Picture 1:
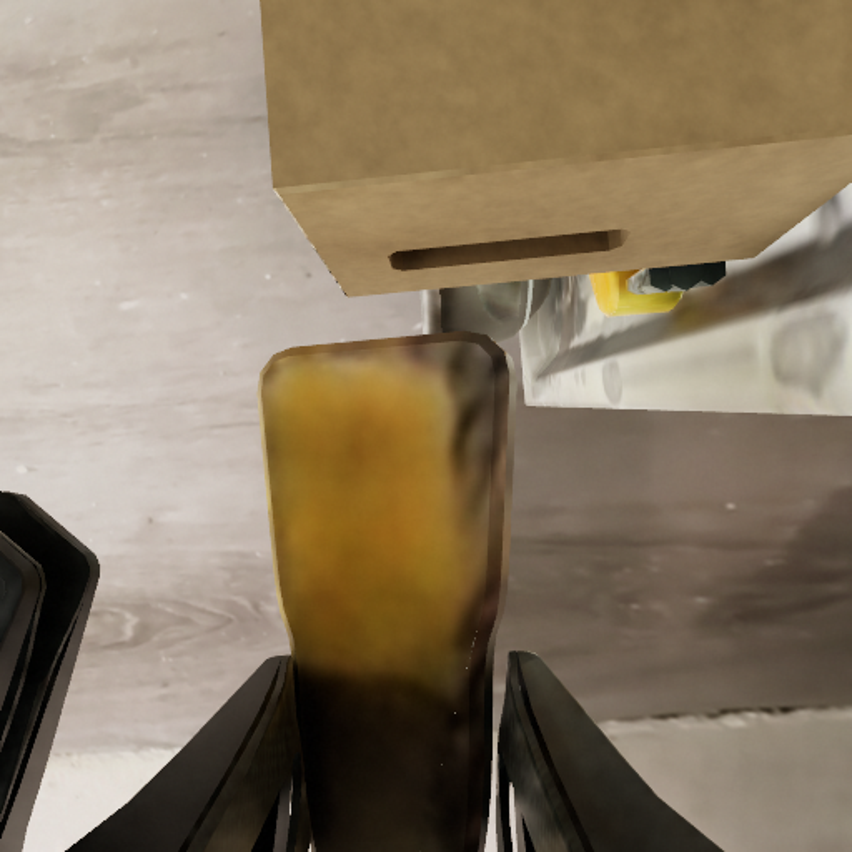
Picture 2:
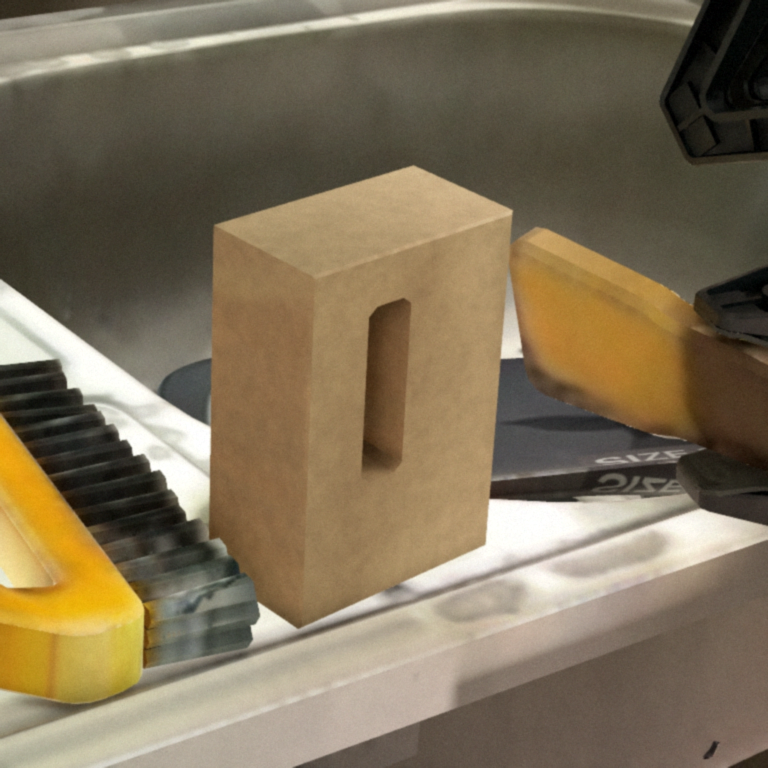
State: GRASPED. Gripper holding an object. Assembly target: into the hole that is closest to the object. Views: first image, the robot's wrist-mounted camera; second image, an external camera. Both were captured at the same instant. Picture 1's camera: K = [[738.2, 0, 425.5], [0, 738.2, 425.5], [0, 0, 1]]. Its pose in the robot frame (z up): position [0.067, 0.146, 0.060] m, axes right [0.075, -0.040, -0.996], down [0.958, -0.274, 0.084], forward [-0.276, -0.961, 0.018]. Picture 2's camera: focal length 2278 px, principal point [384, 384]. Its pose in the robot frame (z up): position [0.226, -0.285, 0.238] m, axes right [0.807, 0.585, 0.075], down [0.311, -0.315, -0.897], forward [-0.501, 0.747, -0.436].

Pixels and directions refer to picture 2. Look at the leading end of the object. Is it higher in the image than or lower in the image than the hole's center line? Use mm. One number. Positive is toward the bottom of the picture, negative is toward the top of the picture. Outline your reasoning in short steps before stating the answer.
Leading end at [525, 304], hole at [385, 391]
Gap along the axis ≈ 16.5 mm
Pushed straight in, it lands at [464, 274]
Its miss has a component of 140.0 px toward the top of the picture
Scale that way ≈ 5.22 px/mm
Offset = 140.0 / 5.22 = 26.8 mm
Final answer: -26.8
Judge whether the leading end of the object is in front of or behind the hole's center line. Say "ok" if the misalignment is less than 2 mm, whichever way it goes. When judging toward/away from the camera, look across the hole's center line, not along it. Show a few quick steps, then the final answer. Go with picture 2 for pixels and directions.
Picture 2: leading end at [525, 304], hole at [385, 391]
Picture 1: leading end at [380, 341], hole at [507, 250]
Let g be the gap along the axis, d the offset away from picture 2's camera, and s the offset downward in picture 2
s ≈ -26.8 mm
In picture 2 it looks 15.1 mm out along the axis: 0.77 g + 0.64 d + 0.03 s = 15.1
In picture 1 it looks 9.7 mm out along the axis: 0.96 g - 0.23 d + 0.18 s = 9.7
Solving: g = 16.4 mm, d = 5.2 mm
Final answer: Behind
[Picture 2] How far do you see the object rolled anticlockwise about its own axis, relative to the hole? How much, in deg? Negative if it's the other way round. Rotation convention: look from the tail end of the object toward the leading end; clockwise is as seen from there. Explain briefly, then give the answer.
Across its leading end, its midline runs from [515, 235] to [535, 370]
Matched to the hole, that would run from [529, 228] to [521, 378]
So it's rolled about 14° anticlockwise
Final answer: 14
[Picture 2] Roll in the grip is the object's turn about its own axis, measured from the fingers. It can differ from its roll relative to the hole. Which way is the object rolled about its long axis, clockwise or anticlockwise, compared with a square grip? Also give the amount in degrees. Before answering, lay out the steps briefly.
Across its leading end, its midline runs from [515, 235] to [535, 370]
Square in the fingers, that would run from [533, 226] to [517, 379]
So it's rolled about 18° anticlockwise
Final answer: 18° anticlockwise
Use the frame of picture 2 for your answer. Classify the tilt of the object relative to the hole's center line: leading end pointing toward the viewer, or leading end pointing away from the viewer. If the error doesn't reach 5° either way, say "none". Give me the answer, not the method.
none
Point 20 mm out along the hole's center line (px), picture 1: [518, 374]
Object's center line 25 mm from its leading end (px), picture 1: [388, 530]
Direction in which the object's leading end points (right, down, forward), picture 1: [-0.04, -1.00, 0.07]
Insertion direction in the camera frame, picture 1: [-0.08, -0.99, 0.08]
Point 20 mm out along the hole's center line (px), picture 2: [458, 431]
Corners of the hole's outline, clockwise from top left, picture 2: [369, 309], [411, 295], [401, 469], [360, 485]
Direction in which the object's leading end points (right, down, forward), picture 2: [-0.67, -0.33, 0.66]
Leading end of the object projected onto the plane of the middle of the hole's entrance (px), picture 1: [371, 221]
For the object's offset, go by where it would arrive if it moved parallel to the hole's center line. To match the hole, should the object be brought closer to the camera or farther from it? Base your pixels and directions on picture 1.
Farther
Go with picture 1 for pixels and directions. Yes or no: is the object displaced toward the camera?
Yes
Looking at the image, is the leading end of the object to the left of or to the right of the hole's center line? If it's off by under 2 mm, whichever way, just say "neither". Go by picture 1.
Left
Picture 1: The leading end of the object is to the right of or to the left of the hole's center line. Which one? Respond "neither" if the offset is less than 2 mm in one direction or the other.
Left
